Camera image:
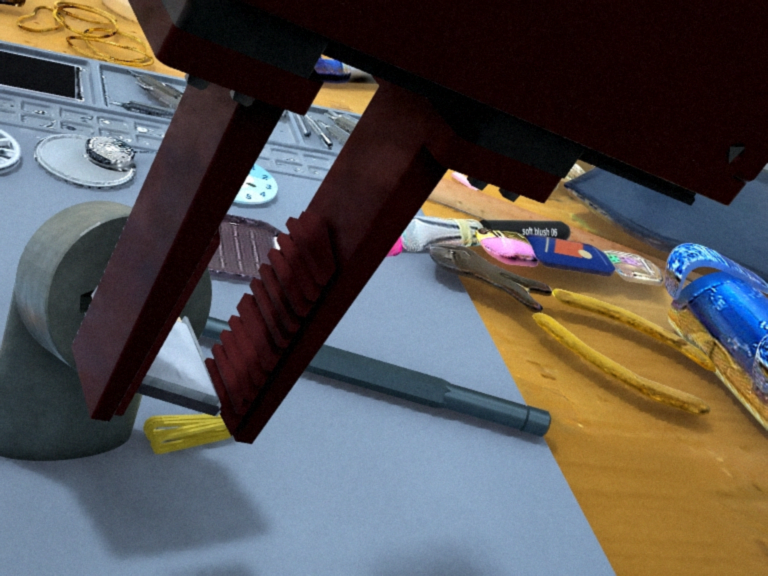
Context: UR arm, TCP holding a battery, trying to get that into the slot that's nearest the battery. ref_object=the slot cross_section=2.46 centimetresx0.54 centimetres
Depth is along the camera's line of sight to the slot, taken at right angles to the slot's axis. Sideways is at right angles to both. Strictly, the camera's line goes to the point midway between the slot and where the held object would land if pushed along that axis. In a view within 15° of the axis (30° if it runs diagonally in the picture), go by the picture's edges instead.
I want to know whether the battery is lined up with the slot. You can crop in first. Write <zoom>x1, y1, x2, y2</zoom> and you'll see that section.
<zoom>0, 210, 230, 440</zoom>
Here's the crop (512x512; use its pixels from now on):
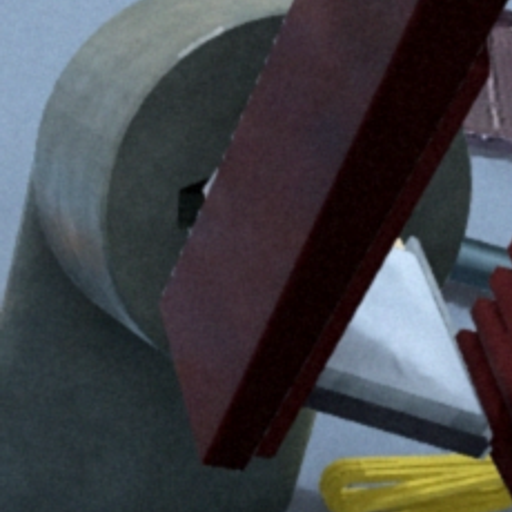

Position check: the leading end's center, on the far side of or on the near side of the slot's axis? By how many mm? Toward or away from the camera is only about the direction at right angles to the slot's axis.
1.5 mm to the near side

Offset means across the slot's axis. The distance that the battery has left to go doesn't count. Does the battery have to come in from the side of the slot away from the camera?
No

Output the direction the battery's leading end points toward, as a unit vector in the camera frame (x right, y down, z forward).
[-0.38, -0.59, 0.71]

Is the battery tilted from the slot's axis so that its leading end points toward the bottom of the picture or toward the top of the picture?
up

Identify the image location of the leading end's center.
(312, 213)

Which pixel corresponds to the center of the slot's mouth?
(296, 203)

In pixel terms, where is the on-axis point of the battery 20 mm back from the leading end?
(361, 341)

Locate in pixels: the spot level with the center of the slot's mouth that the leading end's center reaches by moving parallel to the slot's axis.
(283, 197)

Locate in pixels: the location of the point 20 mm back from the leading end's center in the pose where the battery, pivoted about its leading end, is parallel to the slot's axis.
(397, 258)

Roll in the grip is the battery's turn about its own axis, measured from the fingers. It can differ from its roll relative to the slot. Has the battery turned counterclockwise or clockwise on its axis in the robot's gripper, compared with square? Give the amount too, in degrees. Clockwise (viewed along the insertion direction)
8° clockwise

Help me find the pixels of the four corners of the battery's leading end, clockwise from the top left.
(218, 163), (418, 236), (400, 259), (201, 188)

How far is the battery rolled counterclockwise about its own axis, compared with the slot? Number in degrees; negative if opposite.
-21

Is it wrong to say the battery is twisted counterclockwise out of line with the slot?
Yes

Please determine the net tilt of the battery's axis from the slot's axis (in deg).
26
